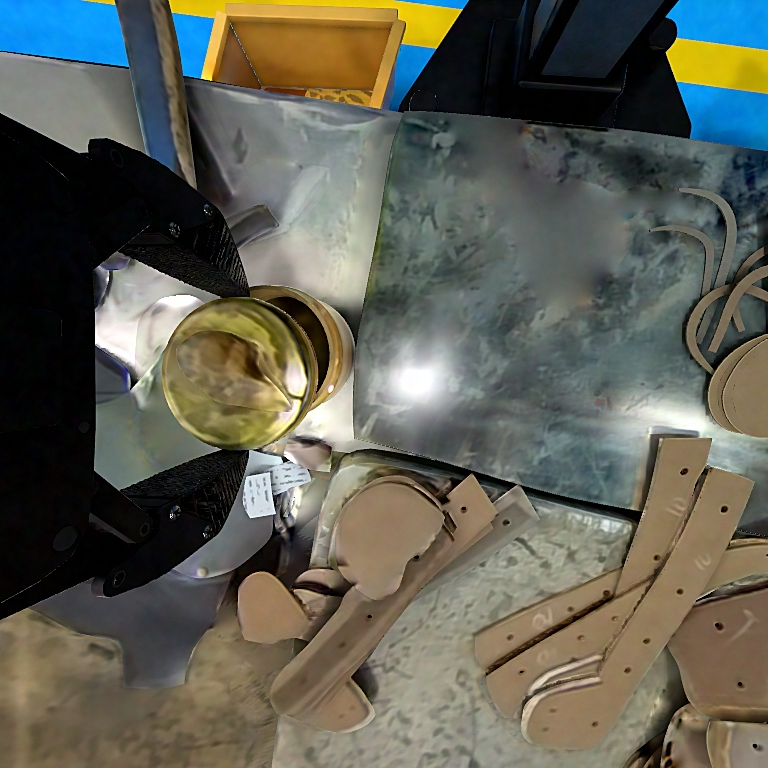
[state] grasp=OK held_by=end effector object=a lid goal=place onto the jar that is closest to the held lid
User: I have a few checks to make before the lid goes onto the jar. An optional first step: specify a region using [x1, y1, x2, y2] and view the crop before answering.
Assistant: [50, 190, 350, 490]
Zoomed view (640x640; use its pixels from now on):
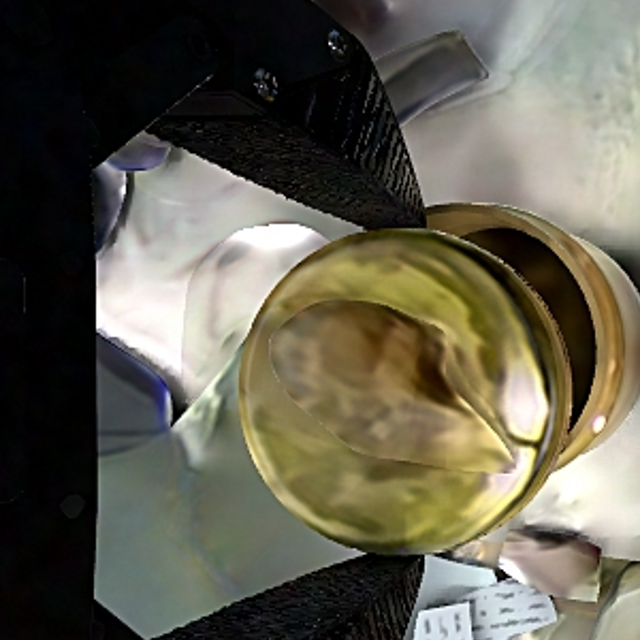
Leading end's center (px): (415, 393)
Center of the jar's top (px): (462, 349)
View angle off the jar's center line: 23°
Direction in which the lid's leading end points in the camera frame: [0.05, -0.01, 1.00]
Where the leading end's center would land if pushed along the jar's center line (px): (430, 390)

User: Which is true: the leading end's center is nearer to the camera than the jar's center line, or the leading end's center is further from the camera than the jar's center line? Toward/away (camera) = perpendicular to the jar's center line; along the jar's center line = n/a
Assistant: Further

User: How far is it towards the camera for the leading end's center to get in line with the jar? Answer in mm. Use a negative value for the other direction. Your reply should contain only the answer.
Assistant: 10.9

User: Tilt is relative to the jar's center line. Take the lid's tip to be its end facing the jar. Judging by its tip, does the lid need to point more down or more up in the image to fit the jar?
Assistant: up

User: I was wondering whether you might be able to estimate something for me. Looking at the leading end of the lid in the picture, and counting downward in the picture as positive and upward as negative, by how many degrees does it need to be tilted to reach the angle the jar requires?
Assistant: -6°
